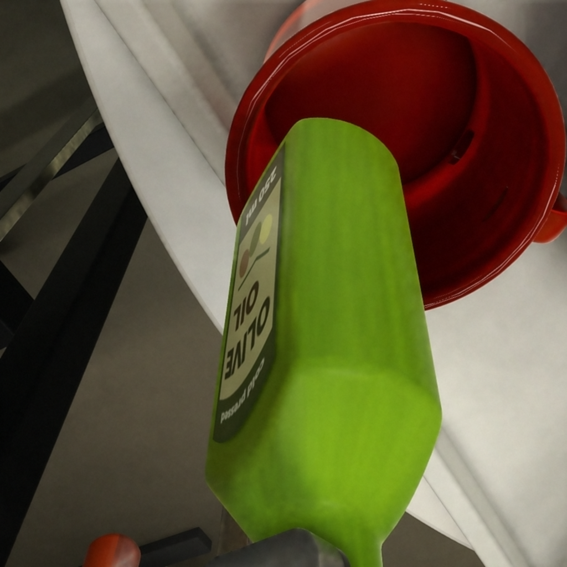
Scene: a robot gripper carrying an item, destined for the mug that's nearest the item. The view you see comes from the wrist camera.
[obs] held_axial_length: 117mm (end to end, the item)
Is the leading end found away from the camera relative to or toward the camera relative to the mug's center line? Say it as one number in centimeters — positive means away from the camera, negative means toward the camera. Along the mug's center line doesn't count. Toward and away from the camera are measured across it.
-0.6
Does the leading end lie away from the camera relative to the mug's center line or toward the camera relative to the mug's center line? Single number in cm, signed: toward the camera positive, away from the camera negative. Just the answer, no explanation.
0.6
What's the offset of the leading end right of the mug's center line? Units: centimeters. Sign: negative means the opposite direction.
-2.0
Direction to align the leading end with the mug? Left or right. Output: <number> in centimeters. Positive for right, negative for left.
2.0
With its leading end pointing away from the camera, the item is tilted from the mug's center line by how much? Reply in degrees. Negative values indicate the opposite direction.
-8.3
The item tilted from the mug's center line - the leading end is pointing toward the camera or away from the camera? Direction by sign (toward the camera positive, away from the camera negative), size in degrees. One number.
8.3
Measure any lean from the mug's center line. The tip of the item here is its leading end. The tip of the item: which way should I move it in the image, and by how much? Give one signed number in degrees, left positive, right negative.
2.4°
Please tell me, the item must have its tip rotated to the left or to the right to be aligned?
To the left.
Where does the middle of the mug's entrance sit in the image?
(390, 180)
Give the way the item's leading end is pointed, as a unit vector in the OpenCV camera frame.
[0.03, -0.66, 0.75]
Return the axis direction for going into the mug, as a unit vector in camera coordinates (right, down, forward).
[0.02, -0.54, 0.84]
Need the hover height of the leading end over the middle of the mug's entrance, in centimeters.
1.3 cm
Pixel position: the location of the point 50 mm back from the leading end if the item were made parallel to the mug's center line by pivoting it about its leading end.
(319, 306)
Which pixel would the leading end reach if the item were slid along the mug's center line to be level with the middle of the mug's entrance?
(313, 173)
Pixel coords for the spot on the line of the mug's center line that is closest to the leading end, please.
(396, 201)
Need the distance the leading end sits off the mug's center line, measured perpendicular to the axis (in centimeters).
2.1 cm
